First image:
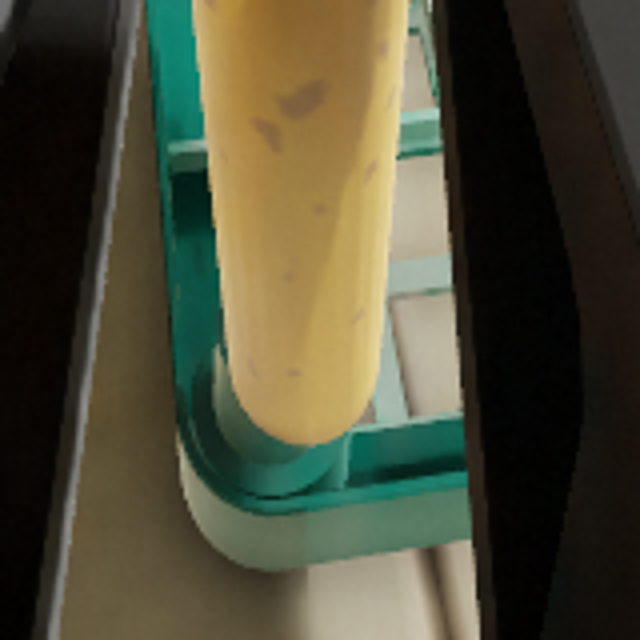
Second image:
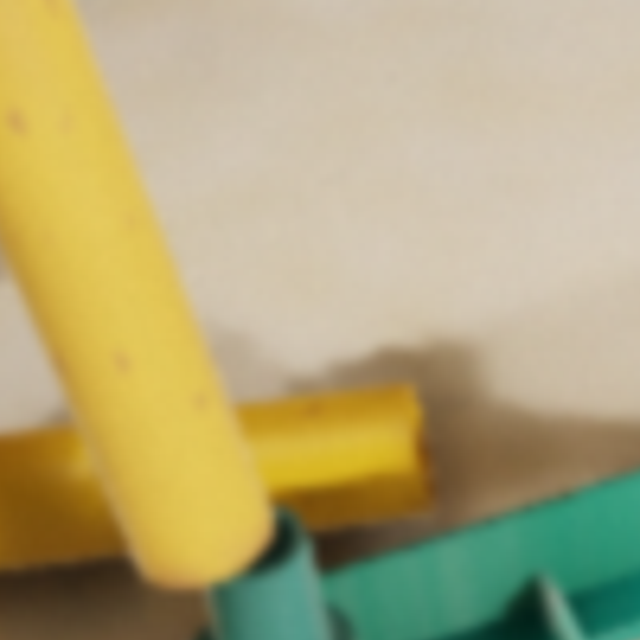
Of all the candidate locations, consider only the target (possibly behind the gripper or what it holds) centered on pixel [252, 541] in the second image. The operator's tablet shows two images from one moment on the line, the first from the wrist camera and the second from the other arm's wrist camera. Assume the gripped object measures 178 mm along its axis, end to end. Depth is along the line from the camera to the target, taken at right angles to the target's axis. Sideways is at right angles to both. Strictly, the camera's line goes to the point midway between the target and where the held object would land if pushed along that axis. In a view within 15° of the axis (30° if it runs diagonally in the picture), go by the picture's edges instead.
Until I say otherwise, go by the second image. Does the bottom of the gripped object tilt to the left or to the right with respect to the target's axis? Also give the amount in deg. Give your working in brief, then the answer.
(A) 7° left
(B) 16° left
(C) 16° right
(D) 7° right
Bottom at (206, 539)
50 mm back along its center line: (92, 263)
If it were straight, that would be at (138, 256)
The difference has a component of 47.1 px to the left
At about 8.02 px/mm, that's 47.1 / 8.02 = 5.9 mm
Its top leans asin(5.9 / 50) = 7° that way, so its bottom points to the right
Final answer: D

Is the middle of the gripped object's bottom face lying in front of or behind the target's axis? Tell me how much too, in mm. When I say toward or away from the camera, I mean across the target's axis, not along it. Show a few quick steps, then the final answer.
The second image: bottom at (206, 539), target at (252, 541)
The first image: bottom at (303, 354), target at (271, 325)
Let g be the gap along the axis, d the offset away from the second image's camera, and s the offset to the right in the second image
s ≈ -6.1 mm
In the second image it looks 1.9 mm out along the axis: 0.76 g + 0.65 d + 0.01 s = 1.9
In the first image it looks 4.2 mm across the axis (right is positive): -1.0 d - 0.06 s = 4.2
Solving: g = 5.9 mm, d = -3.8 mm
Final answer: 3.8 mm in front
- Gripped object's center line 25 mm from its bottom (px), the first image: (303, 286)
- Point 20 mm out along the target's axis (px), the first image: (272, 252)
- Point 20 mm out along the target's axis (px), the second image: (228, 435)
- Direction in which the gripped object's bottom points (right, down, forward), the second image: [0.14, 0.81, 0.57]
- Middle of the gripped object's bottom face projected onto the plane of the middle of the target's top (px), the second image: (213, 569)
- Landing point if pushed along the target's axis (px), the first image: (303, 375)

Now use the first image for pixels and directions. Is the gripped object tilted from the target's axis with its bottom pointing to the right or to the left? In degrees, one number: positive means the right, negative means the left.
1
